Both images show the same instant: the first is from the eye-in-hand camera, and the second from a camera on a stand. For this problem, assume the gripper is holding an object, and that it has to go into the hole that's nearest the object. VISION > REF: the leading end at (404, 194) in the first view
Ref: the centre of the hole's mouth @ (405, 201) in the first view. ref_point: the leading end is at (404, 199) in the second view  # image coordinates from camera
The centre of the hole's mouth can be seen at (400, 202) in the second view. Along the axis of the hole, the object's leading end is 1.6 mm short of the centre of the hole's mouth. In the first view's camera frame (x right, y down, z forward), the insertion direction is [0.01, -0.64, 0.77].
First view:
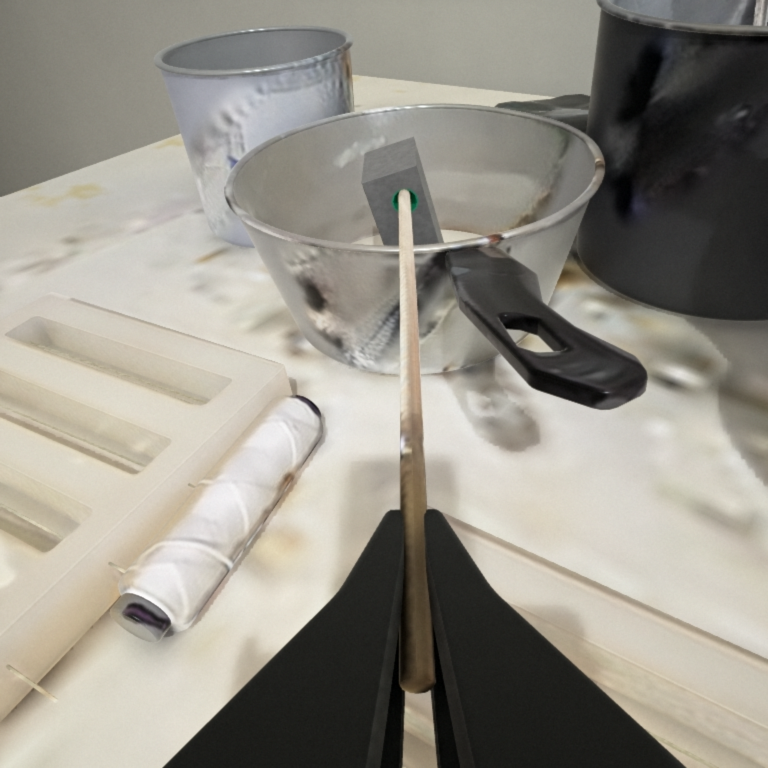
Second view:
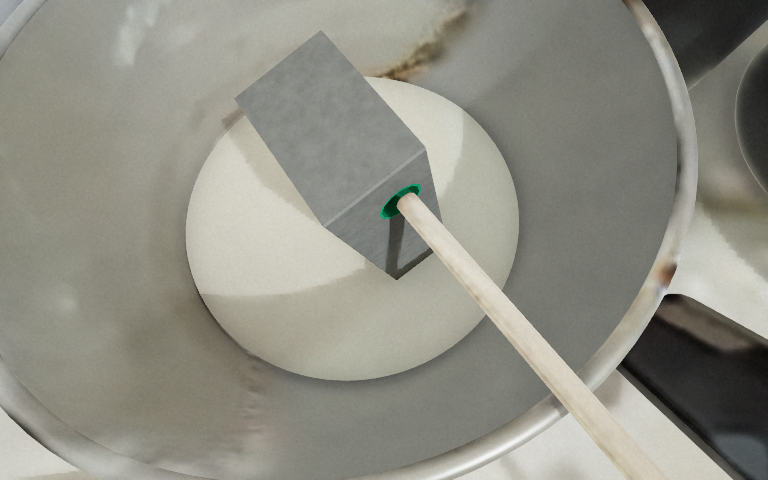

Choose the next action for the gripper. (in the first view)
Swing the object's back end 5° away from the viewer, pivoting on its leading end. Shift the object 4 mm away from the viewer. Then push it straight in.
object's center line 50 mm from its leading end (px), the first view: (405, 233)
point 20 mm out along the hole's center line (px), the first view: (405, 219)
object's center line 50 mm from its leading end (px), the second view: (574, 396)
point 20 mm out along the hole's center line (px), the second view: (453, 267)
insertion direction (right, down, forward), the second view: [-0.57, -0.76, 0.32]
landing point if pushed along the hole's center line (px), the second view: (400, 194)
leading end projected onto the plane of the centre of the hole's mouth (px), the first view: (404, 193)
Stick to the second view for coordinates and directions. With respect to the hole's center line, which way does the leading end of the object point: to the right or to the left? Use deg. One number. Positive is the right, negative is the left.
-2
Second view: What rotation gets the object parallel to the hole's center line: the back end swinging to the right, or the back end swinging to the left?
left
